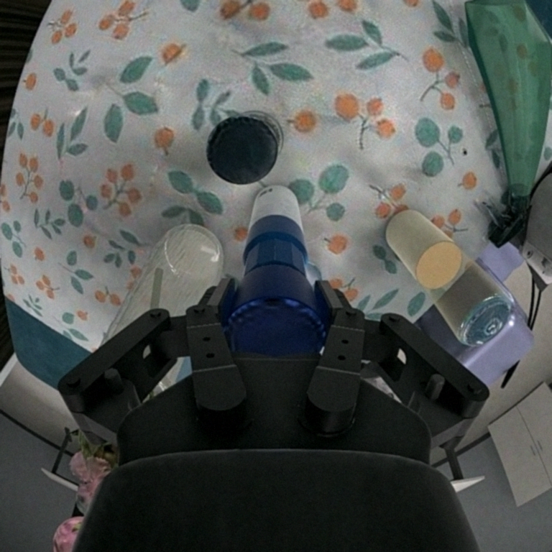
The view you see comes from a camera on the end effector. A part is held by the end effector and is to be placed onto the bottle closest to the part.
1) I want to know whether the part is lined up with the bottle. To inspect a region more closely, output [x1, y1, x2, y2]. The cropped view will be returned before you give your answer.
[210, 210, 380, 380]
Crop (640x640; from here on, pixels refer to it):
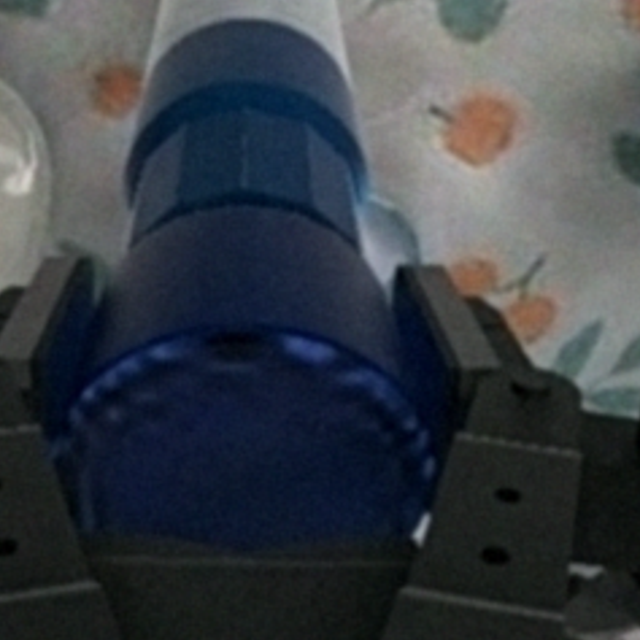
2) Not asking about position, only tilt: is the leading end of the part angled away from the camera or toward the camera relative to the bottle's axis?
away
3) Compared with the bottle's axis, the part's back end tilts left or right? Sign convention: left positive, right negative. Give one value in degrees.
0
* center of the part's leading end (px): (242, 338)
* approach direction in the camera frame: [0.01, -0.54, 0.84]
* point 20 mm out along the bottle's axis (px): (242, 382)
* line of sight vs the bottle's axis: 36°
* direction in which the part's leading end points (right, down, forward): [0.00, -0.49, 0.87]
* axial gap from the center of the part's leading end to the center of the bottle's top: 9 mm
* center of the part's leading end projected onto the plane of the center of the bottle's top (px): (243, 303)
